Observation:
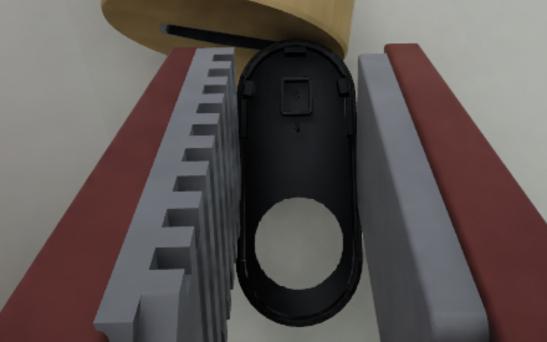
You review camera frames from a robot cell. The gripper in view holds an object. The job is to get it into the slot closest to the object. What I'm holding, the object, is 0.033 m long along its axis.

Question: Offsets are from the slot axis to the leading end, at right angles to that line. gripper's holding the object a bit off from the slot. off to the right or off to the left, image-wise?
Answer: to the right
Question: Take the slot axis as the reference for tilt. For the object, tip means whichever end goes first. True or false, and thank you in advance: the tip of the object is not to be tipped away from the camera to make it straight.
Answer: False
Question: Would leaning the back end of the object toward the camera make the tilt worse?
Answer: No
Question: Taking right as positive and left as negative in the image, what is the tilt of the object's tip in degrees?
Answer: -10.7°
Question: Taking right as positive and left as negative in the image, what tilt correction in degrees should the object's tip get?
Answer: 10.7°
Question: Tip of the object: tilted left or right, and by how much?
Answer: Left by 10.7°
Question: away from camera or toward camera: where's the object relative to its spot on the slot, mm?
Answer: toward camera, 6.4 mm
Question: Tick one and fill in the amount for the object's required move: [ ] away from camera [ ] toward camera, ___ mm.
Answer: Away from camera, 6.4 mm
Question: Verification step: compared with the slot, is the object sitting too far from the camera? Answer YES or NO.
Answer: NO
